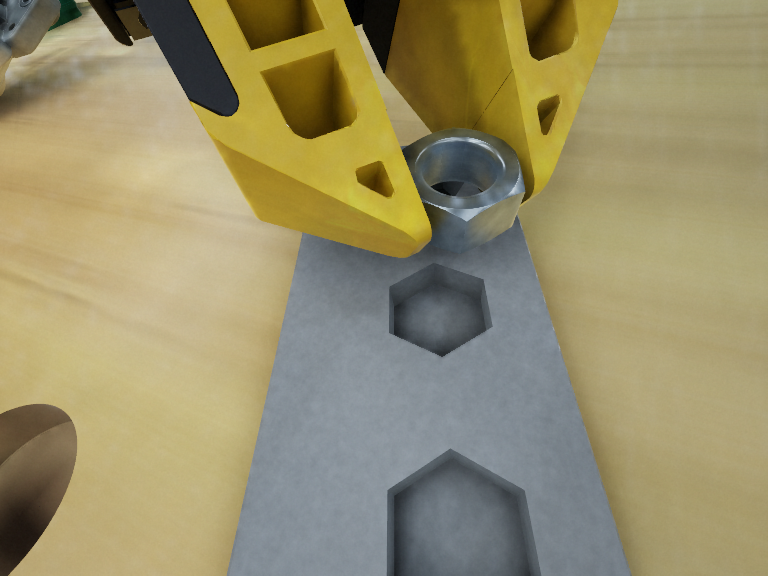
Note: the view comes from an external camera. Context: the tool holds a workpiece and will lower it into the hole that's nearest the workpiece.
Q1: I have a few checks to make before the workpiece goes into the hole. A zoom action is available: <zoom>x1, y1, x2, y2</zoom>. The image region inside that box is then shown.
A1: <zoom>260, 70, 630, 440</zoom>
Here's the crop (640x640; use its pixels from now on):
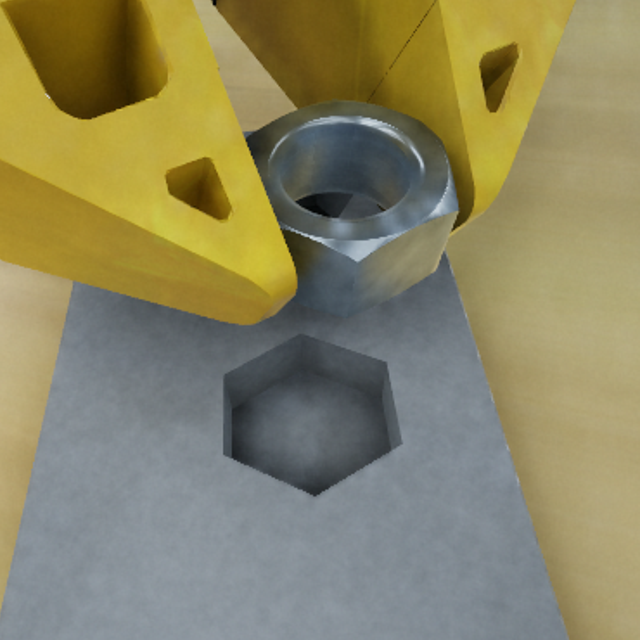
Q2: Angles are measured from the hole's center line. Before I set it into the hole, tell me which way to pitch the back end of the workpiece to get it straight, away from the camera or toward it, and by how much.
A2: Away from the camera by 6.2°
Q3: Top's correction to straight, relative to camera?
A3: 6.2° away from the camera.
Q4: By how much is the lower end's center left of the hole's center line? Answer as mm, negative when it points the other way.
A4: -3.9
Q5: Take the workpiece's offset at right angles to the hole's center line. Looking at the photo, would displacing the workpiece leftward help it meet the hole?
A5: Yes
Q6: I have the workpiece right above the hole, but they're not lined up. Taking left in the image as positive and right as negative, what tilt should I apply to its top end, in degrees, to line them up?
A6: 5.3°
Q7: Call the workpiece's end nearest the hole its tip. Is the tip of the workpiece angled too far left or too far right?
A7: Too far left
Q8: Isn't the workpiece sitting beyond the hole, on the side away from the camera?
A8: Yes
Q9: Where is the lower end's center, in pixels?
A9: (334,239)
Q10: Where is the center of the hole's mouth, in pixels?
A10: (307,407)
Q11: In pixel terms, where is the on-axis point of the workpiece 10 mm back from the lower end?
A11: (344,176)
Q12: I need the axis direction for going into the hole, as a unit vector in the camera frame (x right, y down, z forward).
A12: [0.15, 0.59, 0.79]
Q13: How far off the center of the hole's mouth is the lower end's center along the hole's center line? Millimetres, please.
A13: 19.8 mm
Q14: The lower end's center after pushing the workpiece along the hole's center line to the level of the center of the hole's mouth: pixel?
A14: (333,340)
